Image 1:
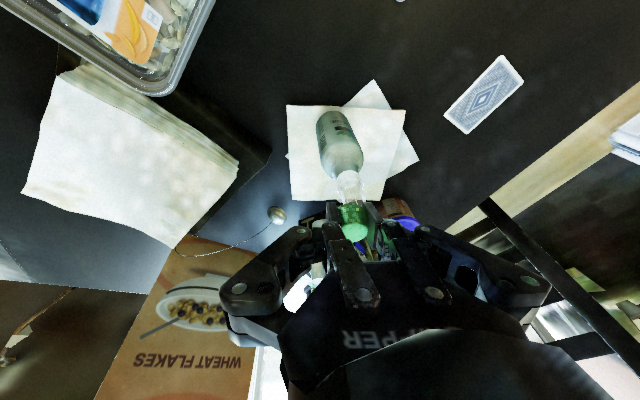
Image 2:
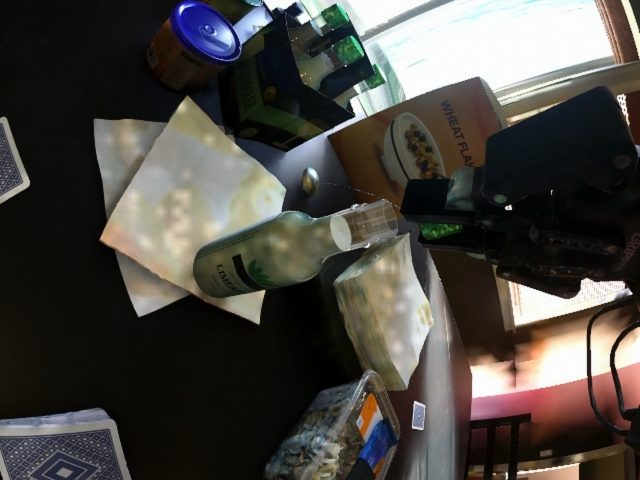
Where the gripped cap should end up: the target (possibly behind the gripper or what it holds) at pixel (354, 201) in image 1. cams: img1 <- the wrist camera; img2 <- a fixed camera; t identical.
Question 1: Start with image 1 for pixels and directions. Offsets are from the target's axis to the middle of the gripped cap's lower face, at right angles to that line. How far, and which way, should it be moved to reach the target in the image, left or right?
8 mm right
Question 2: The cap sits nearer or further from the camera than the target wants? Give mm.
Nearer, 3 mm.
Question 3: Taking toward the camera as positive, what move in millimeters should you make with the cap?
-3 mm
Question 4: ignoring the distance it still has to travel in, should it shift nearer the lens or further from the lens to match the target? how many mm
further from the lens, 3 mm
